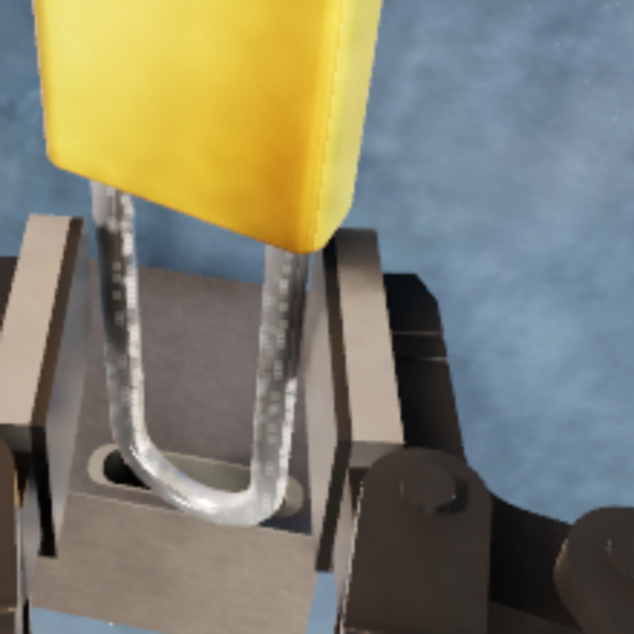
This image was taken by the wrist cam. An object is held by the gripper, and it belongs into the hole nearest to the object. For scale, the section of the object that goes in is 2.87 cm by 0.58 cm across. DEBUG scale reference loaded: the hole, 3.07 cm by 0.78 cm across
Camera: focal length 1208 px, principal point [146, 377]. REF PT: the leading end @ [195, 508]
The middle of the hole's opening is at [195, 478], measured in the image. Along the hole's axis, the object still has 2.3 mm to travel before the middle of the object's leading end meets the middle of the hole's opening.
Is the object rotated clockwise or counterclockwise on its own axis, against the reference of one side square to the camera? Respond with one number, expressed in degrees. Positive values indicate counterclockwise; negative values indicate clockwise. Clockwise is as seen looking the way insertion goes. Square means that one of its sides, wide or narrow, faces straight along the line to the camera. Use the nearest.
-27.0
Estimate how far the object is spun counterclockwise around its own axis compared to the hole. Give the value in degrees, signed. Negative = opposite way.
-17.4
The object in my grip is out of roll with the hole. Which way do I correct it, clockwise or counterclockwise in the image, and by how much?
Counterclockwise, by 17.4°.
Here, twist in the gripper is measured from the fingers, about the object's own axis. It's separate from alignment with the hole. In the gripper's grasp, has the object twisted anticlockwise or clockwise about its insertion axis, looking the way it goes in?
Clockwise
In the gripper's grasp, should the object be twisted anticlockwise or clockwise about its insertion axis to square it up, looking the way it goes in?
Anticlockwise
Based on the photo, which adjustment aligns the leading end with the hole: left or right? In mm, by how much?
0 mm
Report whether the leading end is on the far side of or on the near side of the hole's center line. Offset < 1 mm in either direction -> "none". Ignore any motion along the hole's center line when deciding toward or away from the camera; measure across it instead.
Near side
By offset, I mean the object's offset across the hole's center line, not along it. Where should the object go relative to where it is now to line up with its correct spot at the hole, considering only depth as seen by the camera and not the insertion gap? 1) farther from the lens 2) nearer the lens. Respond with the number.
1
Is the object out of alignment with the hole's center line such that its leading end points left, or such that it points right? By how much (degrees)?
Right, 1.1°
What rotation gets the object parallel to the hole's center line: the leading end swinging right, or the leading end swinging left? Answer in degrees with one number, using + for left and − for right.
1.1
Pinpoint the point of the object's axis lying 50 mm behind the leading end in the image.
[202, 279]
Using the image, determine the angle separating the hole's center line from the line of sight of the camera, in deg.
37.5°
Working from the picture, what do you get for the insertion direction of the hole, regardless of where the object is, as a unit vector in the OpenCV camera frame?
[-0.01, 0.67, 0.74]
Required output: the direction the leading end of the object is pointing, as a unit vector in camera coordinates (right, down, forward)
[0.01, 0.66, 0.75]
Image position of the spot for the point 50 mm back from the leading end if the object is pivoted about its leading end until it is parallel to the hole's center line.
[210, 275]
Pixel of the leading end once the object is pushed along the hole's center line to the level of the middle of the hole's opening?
[195, 517]
